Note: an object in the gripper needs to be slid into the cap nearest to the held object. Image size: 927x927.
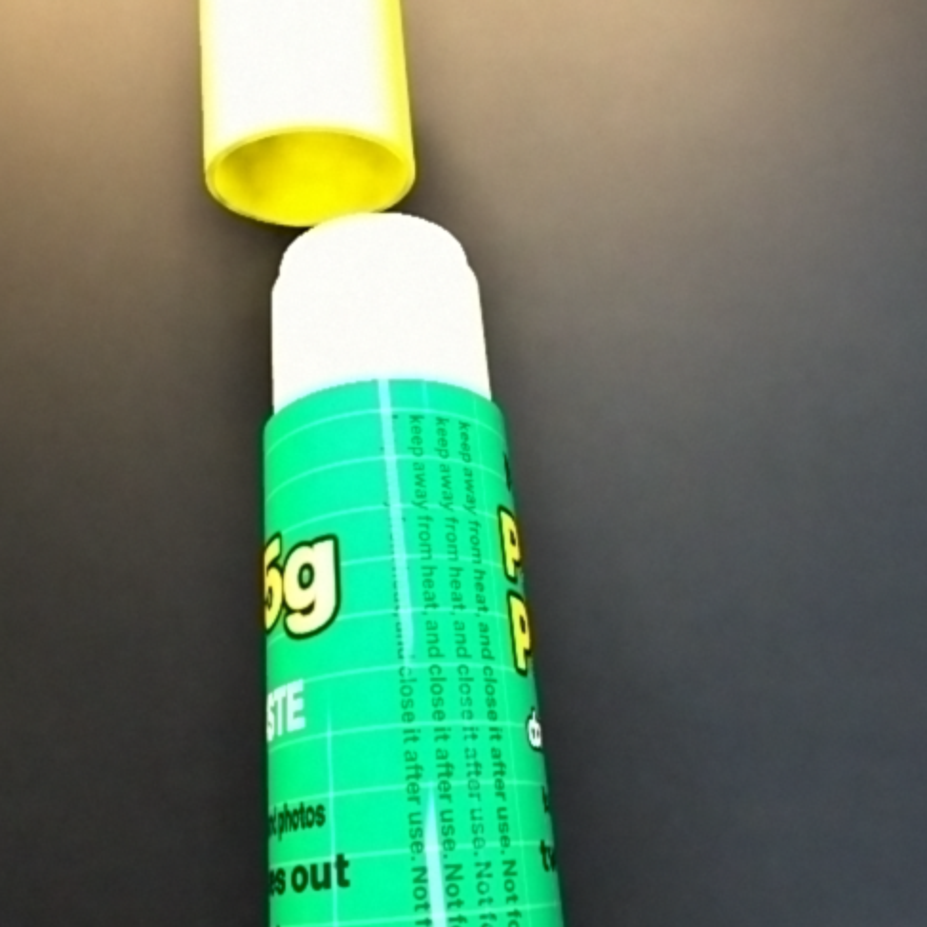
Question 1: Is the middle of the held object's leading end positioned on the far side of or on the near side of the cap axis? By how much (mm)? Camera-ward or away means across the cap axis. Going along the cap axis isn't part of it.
Near side, 9 mm

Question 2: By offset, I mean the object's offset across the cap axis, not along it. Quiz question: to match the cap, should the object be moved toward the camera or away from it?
Away from it

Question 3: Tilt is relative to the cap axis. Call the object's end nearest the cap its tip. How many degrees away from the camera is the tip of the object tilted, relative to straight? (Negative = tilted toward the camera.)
12°

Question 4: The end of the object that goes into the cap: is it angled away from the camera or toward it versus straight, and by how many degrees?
Away from the camera, 12°

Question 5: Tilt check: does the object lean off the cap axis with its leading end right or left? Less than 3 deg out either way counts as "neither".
neither

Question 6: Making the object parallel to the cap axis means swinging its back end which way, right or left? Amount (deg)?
Right, 1 deg

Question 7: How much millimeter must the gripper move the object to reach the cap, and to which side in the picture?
8 mm to the left

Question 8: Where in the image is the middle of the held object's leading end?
[374, 268]

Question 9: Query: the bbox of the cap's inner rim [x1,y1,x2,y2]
[214, 131, 404, 223]

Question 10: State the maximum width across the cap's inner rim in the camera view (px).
191 px

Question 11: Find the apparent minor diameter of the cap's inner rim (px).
90 px

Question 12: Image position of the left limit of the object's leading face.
[280, 272]

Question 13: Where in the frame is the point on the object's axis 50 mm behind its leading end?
[398, 636]

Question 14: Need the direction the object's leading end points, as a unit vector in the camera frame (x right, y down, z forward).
[-0.08, -0.91, 0.40]

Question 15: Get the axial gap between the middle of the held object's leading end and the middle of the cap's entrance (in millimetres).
18 mm

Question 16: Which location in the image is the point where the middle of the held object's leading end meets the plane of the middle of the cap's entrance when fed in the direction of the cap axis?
[365, 146]
